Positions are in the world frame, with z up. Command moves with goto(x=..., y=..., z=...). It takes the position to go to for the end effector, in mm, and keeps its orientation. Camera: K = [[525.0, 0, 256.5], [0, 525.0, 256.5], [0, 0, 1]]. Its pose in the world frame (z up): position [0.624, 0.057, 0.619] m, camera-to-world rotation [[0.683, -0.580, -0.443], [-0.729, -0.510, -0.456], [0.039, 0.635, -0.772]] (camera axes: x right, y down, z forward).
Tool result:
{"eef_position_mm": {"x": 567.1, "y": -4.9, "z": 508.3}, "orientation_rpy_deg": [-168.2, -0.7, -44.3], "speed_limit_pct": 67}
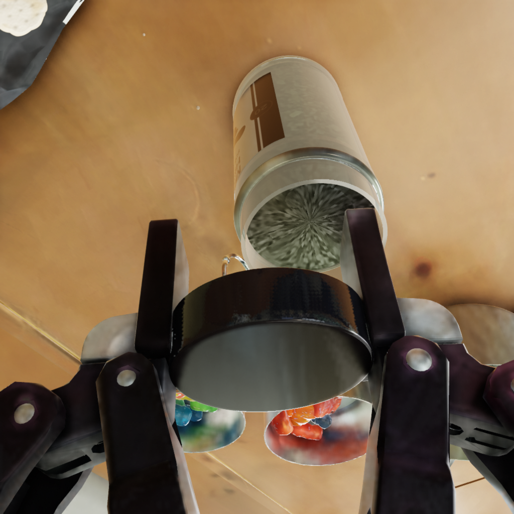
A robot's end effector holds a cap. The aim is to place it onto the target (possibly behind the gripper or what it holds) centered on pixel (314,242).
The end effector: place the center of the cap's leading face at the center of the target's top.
goto(x=577.7, y=-14.6, z=479.4)

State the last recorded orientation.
[-168.2, -0.7, -44.3]

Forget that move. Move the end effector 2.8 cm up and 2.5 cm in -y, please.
goto(x=567.1, y=-29.9, z=536.3)
